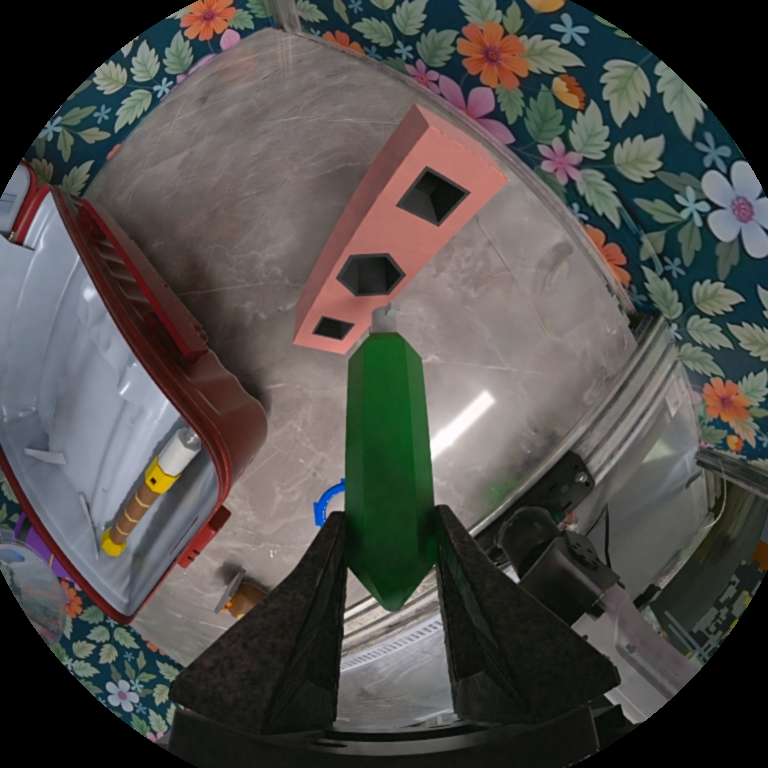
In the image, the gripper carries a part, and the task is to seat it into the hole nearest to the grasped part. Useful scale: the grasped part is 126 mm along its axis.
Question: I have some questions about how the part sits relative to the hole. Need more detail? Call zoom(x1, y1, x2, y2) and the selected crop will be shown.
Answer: zoom(130, 190, 500, 560)
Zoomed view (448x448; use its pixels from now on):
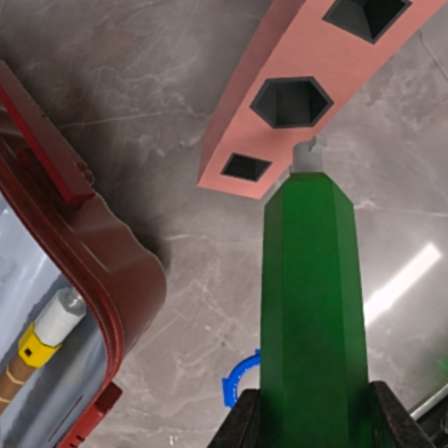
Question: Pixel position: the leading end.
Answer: [307, 150]
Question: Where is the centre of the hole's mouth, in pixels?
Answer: [291, 104]
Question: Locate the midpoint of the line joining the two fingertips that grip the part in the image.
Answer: [314, 401]
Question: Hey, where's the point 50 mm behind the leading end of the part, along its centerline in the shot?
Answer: [310, 265]
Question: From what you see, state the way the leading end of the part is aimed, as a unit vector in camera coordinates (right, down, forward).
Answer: [-0.02, -0.88, 0.48]
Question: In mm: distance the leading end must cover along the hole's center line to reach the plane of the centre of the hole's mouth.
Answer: 24.3 mm
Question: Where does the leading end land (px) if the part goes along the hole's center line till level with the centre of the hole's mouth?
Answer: [304, 106]
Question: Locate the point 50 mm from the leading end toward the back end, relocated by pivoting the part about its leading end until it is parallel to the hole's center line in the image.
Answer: [313, 270]
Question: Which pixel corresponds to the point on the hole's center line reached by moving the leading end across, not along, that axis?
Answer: [292, 148]
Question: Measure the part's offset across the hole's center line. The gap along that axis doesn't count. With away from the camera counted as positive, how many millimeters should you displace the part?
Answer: -2.0 mm
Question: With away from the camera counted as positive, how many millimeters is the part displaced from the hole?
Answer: 2.0 mm
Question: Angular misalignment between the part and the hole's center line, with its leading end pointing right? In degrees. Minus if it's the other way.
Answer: 1
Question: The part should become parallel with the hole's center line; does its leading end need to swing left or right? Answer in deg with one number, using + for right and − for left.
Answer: -1
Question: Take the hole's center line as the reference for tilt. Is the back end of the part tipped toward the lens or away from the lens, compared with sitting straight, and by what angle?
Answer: Toward the lens, 6°
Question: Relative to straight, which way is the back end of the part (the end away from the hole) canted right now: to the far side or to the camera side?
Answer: Camera side
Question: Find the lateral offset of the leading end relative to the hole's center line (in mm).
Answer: 6.0 mm
